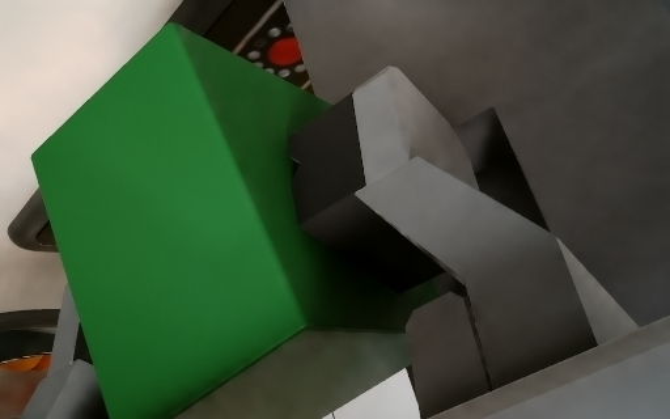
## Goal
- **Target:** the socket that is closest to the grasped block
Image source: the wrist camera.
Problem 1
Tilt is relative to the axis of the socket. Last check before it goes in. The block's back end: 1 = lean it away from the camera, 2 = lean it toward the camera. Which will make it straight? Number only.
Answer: 1

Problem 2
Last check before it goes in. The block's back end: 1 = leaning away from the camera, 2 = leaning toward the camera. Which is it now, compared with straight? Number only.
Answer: 2

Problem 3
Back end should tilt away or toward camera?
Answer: away

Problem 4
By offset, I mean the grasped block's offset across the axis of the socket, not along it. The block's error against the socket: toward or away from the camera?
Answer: Away

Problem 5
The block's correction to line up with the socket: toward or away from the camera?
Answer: Toward

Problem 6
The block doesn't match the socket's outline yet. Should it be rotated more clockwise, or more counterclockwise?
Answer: It should be rotated more clockwise.

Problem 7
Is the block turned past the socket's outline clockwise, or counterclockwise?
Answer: counterclockwise

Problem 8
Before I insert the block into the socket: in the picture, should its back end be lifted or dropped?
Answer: Lifted

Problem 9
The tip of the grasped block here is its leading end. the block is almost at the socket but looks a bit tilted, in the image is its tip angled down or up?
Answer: its tip is angled up.

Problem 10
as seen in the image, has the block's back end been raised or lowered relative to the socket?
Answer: it's been lowered.

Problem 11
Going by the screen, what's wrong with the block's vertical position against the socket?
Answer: It's low

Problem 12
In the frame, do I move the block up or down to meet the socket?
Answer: up

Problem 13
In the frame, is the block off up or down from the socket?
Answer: down

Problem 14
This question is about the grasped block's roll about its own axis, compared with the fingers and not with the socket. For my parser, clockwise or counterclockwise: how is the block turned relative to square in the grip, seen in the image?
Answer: counterclockwise

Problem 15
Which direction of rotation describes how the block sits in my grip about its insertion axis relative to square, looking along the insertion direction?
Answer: Counterclockwise
